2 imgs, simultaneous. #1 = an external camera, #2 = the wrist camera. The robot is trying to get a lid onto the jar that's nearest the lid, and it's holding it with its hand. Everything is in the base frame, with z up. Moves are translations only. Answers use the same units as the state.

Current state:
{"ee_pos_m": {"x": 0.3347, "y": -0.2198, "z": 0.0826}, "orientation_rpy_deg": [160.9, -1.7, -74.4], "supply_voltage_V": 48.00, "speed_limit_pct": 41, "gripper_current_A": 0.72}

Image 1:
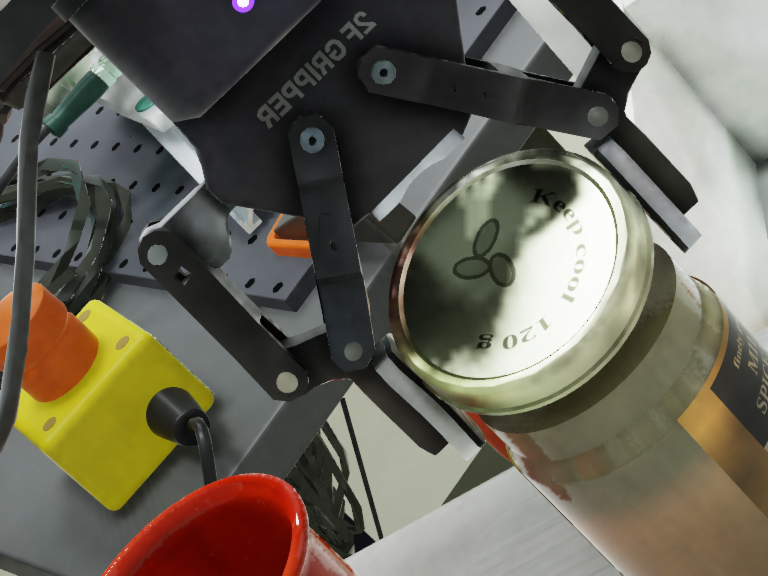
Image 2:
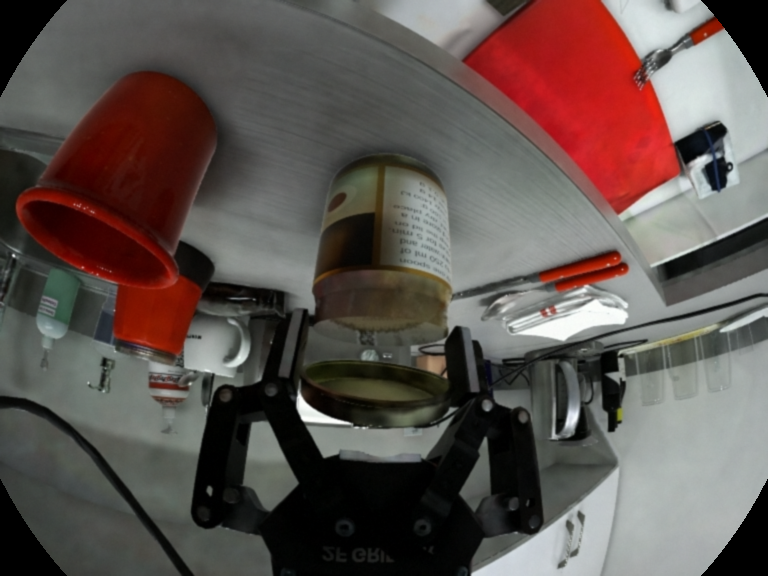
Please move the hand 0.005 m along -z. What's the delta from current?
{"x": 0.0000, "y": 0.0000, "z": -0.0050}

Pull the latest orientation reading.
[160.9, -1.7, -74.4]

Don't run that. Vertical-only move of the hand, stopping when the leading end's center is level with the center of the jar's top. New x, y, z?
{"x": 0.3347, "y": -0.2198, "z": 0.0618}
